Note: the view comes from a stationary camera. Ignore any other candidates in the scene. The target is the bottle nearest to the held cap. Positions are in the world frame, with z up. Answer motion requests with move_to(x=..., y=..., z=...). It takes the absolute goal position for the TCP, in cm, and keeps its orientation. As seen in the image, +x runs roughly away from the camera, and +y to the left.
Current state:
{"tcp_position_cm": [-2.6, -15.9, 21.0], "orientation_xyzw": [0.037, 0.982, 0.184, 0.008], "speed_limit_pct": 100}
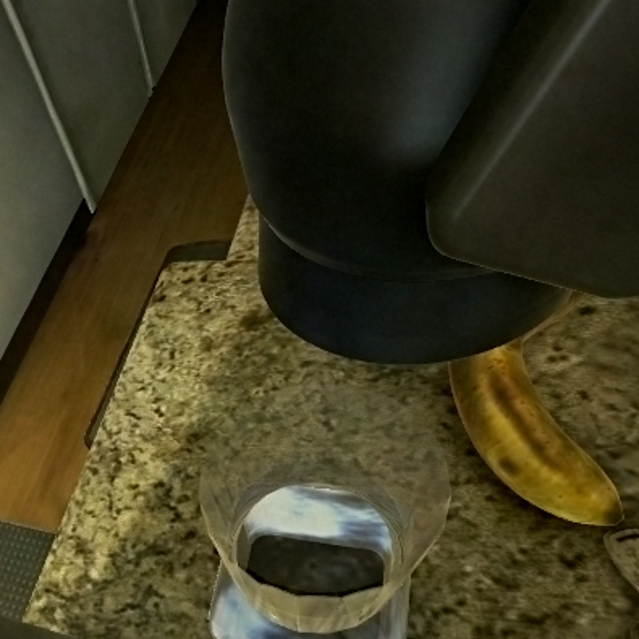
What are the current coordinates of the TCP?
[-2.6, -15.9, 21.0]
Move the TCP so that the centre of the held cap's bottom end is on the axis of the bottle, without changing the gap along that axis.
move_to(x=-5.7, y=-14.5, z=21.0)
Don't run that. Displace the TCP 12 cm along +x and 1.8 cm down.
move_to(x=9.4, y=-15.9, z=19.2)
